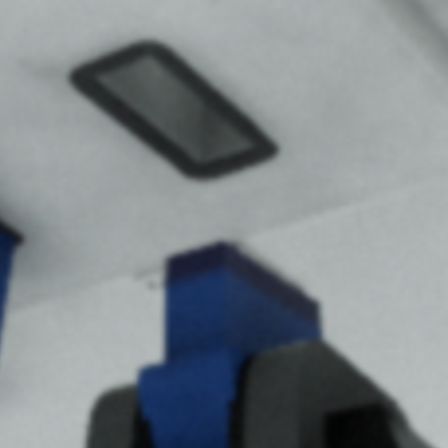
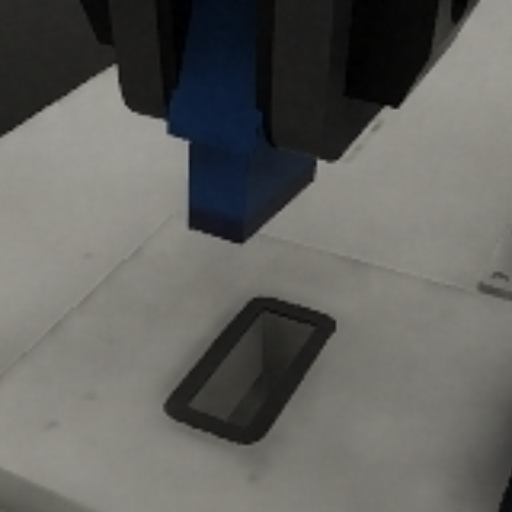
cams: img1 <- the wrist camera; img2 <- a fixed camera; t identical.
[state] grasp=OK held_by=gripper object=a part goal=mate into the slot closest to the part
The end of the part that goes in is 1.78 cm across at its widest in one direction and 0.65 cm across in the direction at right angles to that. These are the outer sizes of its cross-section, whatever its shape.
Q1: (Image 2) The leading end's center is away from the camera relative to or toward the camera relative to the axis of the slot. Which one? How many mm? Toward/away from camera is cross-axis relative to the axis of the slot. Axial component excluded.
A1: away, 8.2 mm
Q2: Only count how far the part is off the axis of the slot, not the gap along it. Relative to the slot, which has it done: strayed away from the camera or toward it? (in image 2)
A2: away
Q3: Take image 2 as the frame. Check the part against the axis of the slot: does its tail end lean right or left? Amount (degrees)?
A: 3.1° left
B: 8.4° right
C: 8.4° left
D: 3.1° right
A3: D
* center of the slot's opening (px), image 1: [177, 115]
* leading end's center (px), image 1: [245, 281]
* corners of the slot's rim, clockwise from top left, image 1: [89, 79], [150, 54], [259, 149], [201, 170]
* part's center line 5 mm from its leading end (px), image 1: [247, 333]
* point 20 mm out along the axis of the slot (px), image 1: [166, 299]
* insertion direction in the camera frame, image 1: [0.02, -0.74, 0.67]
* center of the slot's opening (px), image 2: [255, 362]
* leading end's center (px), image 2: [254, 202]
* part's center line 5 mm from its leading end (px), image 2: [257, 159]
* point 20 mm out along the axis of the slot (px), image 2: [257, 211]
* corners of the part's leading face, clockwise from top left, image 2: [186, 228], [265, 166], [315, 179], [242, 245]
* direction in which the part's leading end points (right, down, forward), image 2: [-0.04, 0.80, 0.60]
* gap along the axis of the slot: 16.1 mm
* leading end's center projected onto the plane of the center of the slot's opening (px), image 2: [253, 317]
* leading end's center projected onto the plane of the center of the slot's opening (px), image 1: [247, 138]
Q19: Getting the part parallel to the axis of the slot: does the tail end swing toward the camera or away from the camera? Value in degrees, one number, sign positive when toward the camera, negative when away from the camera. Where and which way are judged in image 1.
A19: +4.6
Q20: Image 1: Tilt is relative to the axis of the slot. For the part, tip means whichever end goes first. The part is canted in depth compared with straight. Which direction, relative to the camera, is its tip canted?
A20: Toward the camera
